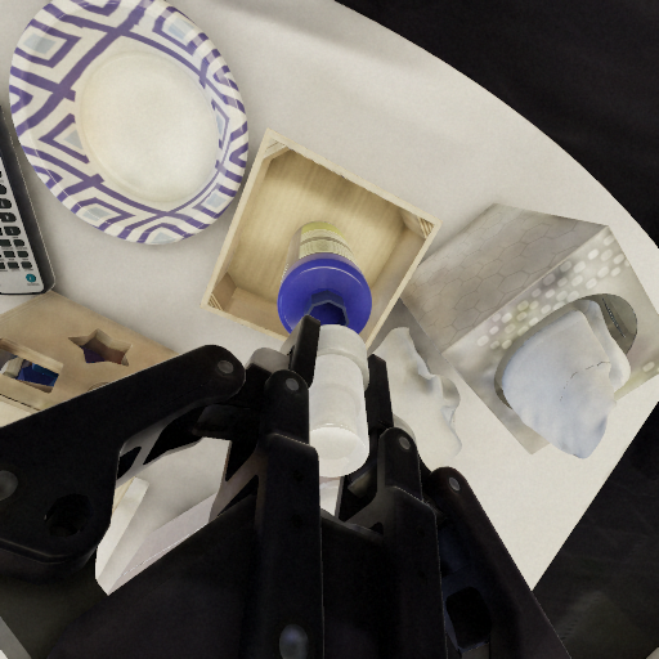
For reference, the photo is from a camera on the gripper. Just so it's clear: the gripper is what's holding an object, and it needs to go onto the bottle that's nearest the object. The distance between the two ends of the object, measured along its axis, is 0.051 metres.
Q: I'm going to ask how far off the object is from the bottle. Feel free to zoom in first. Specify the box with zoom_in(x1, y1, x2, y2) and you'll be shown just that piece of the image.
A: zoom_in(200, 190, 470, 460)
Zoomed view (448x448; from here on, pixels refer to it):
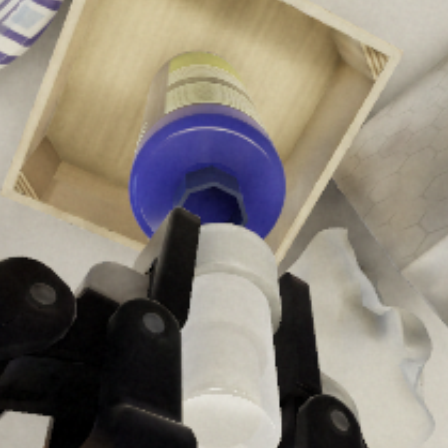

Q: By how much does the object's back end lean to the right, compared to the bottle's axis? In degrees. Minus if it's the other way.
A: -4

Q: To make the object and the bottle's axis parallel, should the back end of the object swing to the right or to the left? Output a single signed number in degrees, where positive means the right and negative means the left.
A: 4

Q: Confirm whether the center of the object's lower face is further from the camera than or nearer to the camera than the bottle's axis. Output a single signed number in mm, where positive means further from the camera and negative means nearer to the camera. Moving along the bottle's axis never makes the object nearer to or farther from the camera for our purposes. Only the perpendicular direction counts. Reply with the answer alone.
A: 0.3

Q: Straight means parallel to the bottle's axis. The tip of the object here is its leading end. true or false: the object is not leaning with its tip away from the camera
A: true

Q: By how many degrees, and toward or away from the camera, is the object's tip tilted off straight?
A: 4 degrees, toward the camera.
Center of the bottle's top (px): [210, 217]
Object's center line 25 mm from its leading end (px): [218, 338]
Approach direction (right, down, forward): [-0.05, -0.41, 0.91]
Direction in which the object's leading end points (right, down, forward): [0.01, -0.48, 0.88]
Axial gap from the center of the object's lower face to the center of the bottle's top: 33.9 mm
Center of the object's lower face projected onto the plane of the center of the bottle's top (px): [212, 218]
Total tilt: 6 deg
